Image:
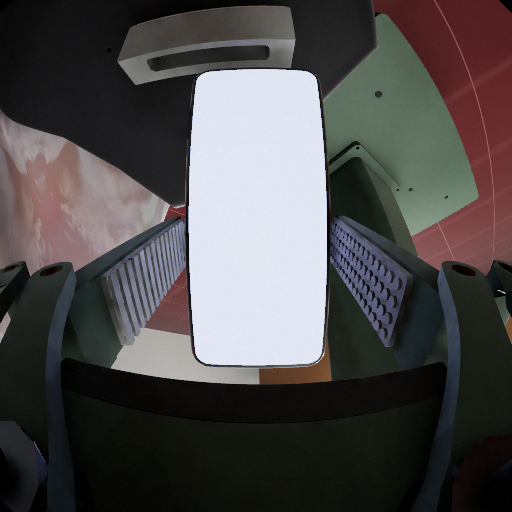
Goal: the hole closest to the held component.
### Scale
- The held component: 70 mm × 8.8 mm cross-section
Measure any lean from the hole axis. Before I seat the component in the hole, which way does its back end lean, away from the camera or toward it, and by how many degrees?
Away from the camera, by 2.5 degrees.
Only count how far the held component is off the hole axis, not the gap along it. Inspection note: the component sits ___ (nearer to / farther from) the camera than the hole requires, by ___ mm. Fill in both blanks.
Nearer to, 3.7 mm
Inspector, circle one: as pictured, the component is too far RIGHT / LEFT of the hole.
Right
